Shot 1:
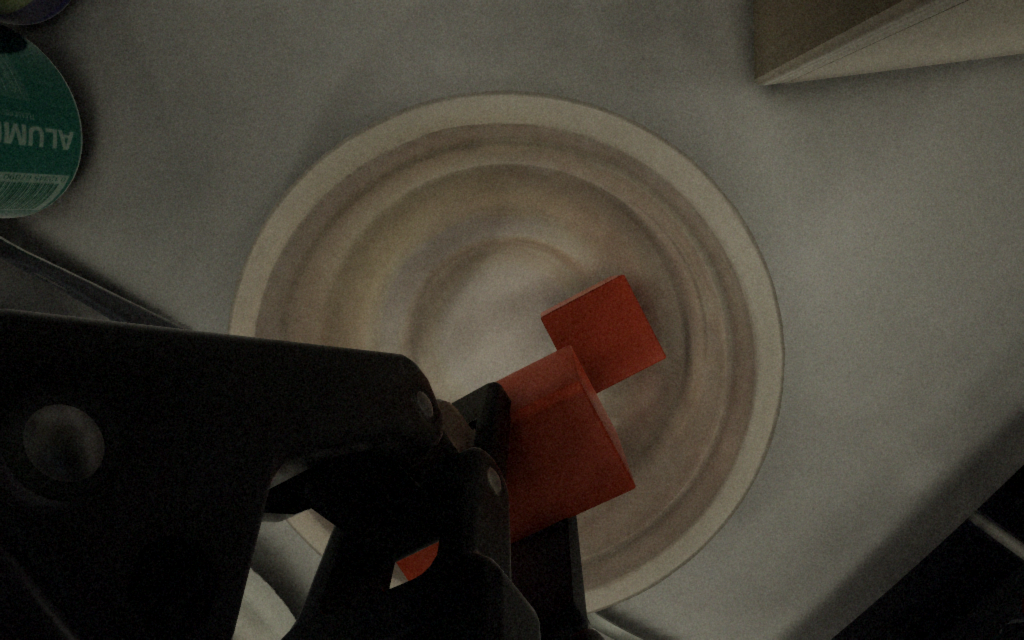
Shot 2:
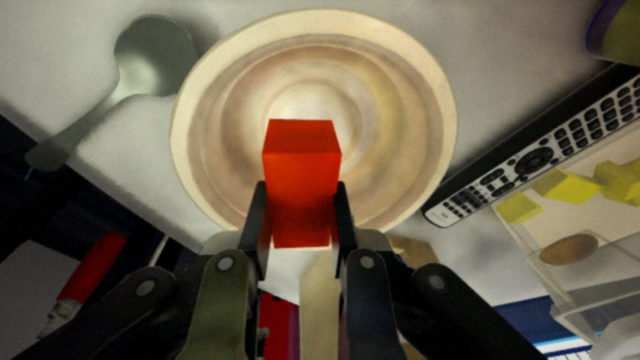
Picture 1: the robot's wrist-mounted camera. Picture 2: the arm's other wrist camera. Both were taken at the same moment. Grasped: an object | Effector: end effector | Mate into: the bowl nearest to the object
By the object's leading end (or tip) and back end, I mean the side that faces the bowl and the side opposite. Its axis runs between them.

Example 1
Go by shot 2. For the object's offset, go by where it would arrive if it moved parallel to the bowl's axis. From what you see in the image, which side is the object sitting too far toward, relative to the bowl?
The left
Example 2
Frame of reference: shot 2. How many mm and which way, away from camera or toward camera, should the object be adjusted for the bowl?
8.2 mm away from the camera.
